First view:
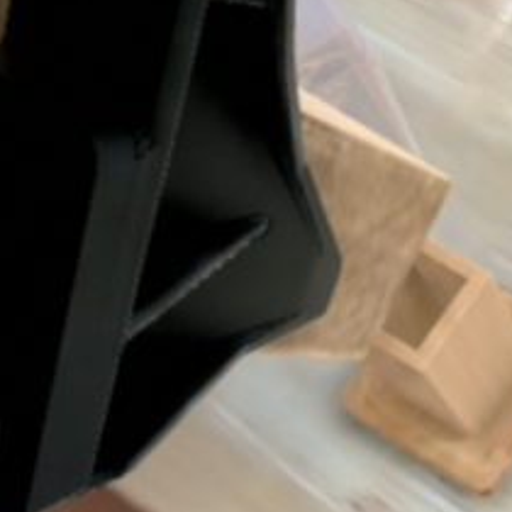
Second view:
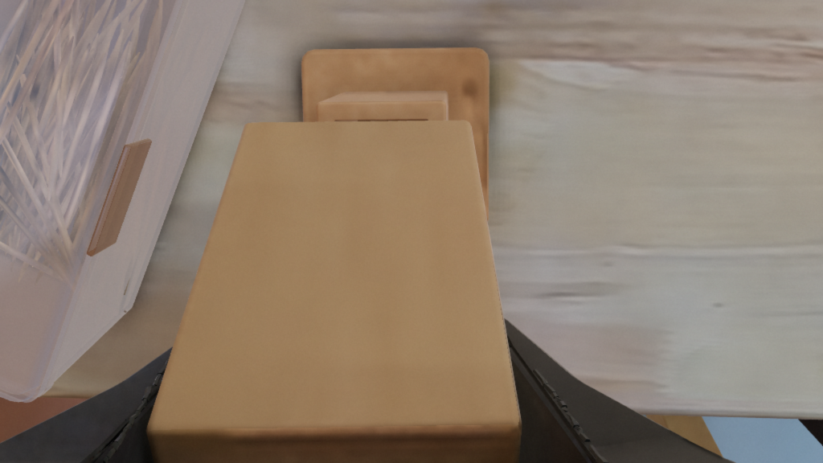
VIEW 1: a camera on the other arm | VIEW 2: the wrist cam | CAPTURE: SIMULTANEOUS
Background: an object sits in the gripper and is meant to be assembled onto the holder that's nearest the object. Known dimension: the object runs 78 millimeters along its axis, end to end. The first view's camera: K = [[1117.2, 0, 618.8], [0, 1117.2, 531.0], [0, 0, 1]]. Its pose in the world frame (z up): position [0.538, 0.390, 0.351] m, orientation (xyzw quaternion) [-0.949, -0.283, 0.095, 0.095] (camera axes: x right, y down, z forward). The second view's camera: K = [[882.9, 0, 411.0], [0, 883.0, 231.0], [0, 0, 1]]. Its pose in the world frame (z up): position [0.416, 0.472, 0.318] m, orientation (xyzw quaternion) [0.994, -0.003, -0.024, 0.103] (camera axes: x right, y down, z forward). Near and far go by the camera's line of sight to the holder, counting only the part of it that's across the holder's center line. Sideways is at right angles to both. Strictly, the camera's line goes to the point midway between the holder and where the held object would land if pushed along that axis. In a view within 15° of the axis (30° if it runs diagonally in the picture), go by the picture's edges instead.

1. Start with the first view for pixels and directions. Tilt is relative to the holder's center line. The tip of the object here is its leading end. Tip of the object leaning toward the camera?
No
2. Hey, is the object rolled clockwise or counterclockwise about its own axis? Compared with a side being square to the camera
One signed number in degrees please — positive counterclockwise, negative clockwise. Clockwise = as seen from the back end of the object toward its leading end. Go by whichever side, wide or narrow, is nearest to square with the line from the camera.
-13.6
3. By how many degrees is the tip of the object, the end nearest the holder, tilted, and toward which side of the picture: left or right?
18.5° to the right
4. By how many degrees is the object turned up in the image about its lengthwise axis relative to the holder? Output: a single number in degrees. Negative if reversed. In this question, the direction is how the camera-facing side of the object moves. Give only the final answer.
-0.4
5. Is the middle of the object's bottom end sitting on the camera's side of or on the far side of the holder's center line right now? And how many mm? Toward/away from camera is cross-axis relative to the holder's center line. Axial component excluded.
1.1 mm to the camera's side
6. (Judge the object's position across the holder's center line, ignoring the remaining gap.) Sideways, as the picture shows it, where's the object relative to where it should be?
Too far left
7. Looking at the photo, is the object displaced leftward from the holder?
Yes
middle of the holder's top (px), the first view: (406, 293)
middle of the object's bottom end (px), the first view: (329, 224)
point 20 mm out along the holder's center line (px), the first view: (379, 255)
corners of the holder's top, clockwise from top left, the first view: (393, 214), (493, 273), (419, 375), (320, 313)
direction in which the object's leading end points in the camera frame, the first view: [0.27, -0.11, 0.96]
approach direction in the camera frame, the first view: [0.13, 0.24, 0.96]
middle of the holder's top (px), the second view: (381, 165)
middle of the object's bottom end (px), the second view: (362, 217)
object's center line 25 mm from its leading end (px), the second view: (358, 293)
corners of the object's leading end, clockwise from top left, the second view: (242, 121), (471, 117), (466, 301), (265, 304)
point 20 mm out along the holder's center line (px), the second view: (374, 177)
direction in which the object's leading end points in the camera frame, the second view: [-0.02, -0.54, 0.84]
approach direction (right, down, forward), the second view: [0.05, -0.20, 0.98]
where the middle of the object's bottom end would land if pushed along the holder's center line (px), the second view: (379, 185)
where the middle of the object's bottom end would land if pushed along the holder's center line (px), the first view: (392, 307)
